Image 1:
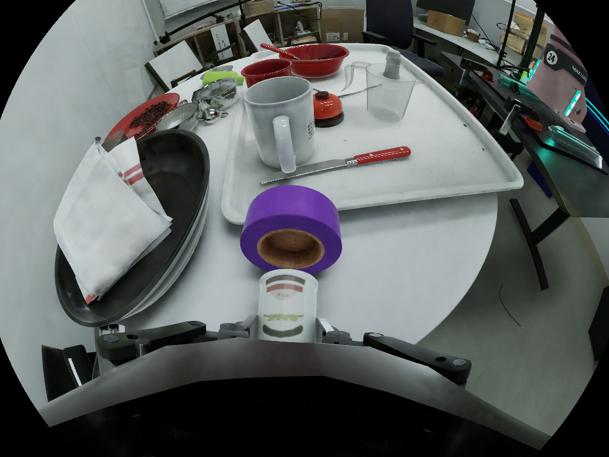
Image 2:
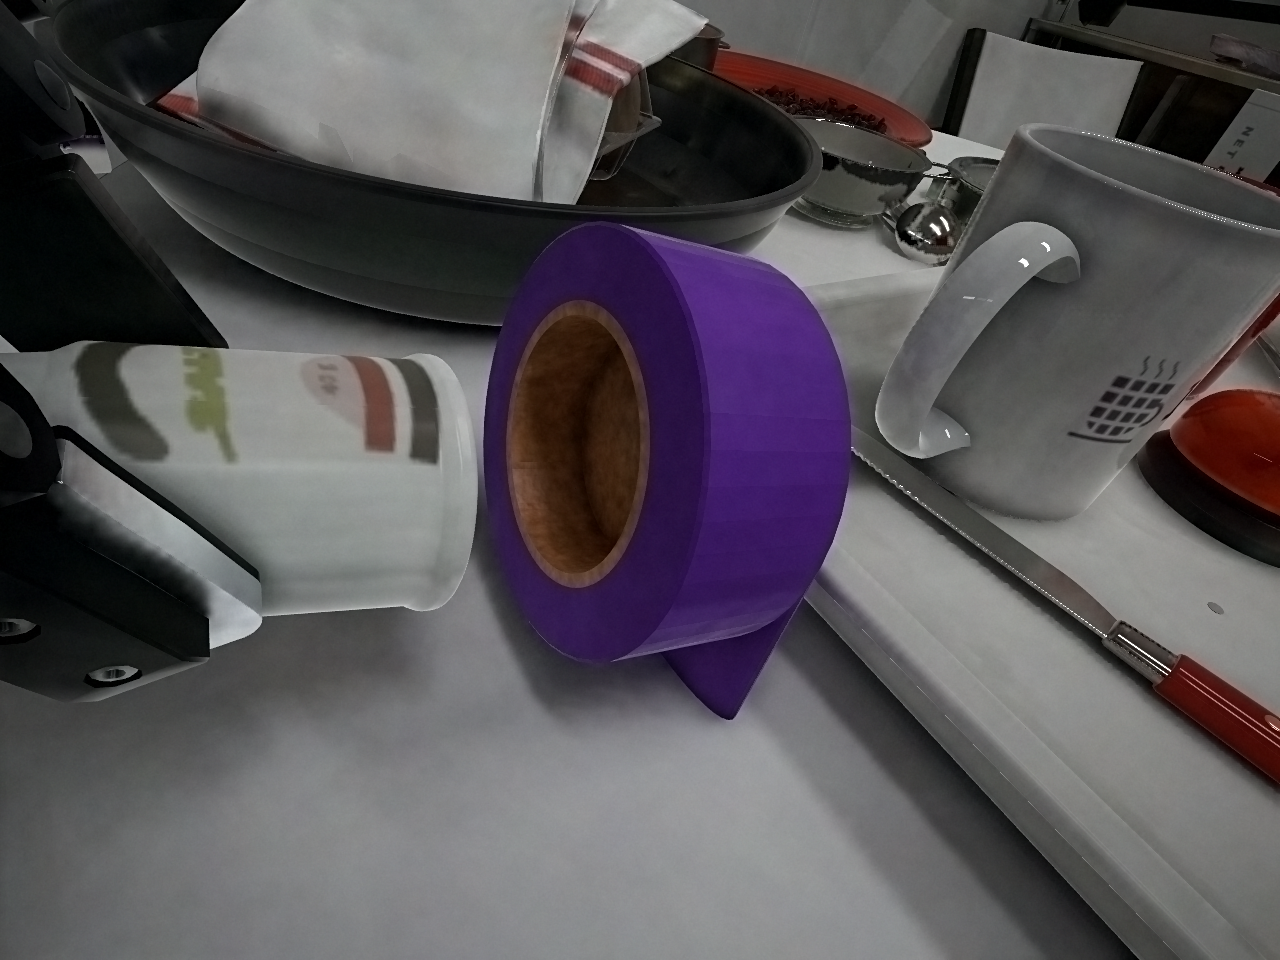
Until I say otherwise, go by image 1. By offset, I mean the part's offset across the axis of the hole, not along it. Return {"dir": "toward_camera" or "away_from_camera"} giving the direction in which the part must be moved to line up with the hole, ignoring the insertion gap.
{"dir": "toward_camera"}

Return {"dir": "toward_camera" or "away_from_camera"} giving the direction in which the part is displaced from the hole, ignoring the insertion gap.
{"dir": "away_from_camera"}
